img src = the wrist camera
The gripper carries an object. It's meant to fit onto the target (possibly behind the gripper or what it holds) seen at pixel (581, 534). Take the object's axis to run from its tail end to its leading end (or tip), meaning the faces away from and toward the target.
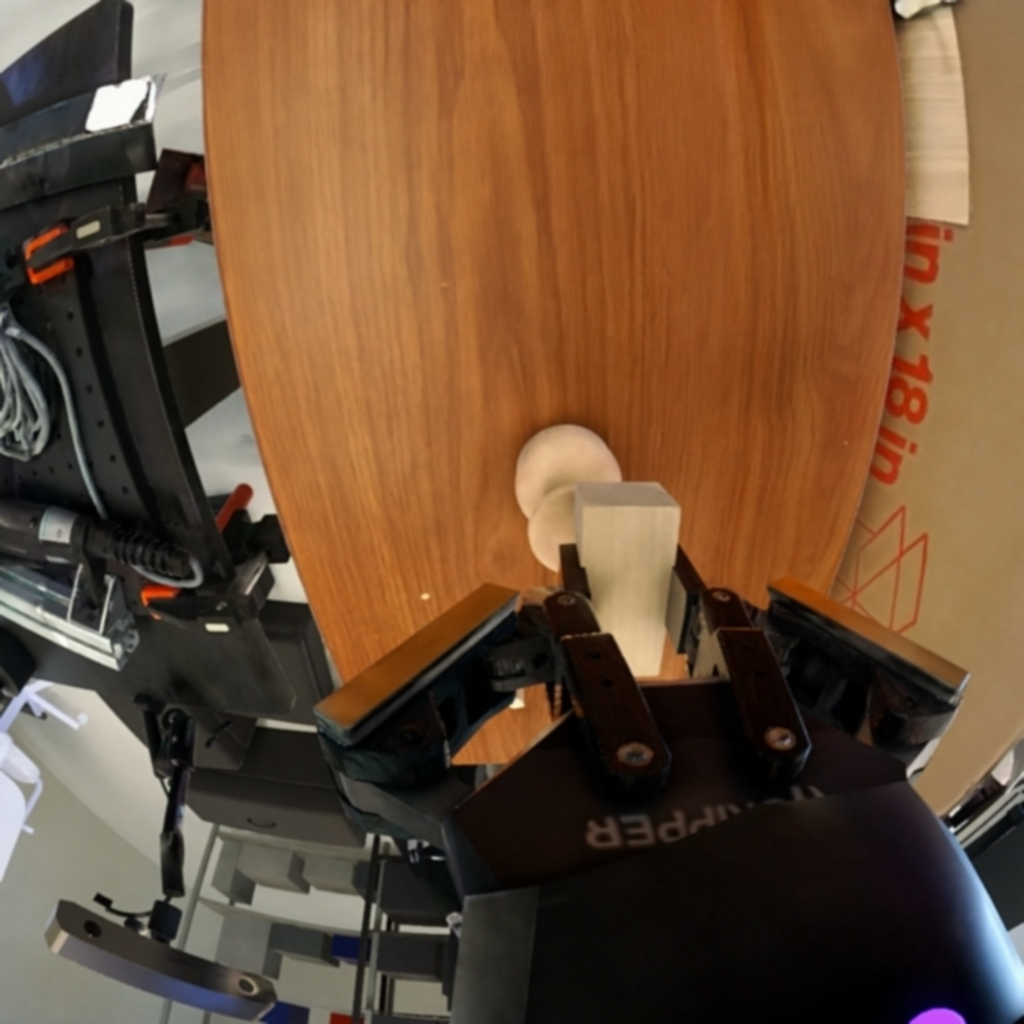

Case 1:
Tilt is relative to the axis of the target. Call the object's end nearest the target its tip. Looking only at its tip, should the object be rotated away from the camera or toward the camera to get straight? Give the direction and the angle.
Toward the camera, 13°
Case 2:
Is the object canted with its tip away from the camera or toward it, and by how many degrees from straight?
Tip away from the camera, 13°
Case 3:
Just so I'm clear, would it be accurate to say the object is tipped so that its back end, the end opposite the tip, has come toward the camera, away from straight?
Yes
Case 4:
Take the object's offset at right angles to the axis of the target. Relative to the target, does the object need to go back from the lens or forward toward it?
Forward toward the lens, 4.8 mm.
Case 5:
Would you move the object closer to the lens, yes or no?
Yes
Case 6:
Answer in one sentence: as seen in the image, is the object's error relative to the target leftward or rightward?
Its error is rightward.
